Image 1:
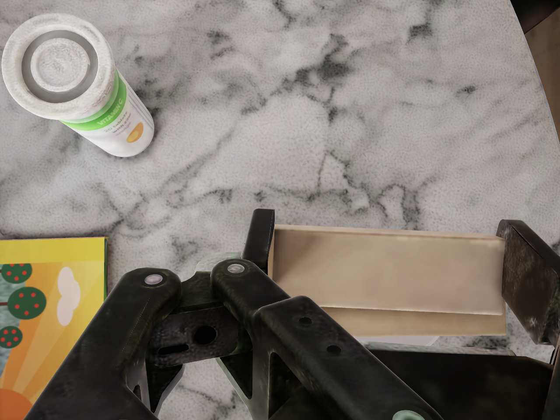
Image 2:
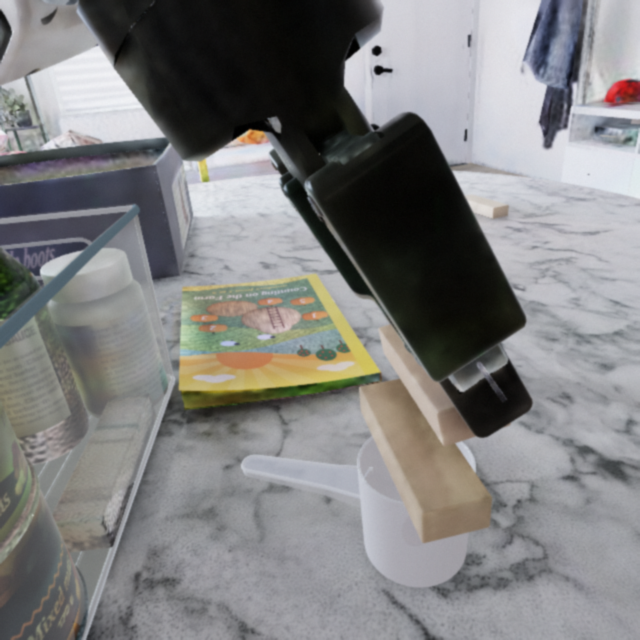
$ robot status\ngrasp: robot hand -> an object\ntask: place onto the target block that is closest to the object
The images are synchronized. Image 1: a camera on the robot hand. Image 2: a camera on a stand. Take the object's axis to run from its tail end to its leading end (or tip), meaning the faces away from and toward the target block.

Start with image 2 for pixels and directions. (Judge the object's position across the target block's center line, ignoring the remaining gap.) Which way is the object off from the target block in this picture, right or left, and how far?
Right, 8 mm

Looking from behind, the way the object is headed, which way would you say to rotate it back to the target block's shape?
Counterclockwise.

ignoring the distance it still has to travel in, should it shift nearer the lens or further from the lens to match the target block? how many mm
nearer the lens, 18 mm

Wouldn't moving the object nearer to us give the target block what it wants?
Yes

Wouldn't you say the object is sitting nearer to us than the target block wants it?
No

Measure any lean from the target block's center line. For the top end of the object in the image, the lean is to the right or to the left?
left

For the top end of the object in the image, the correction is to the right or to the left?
right
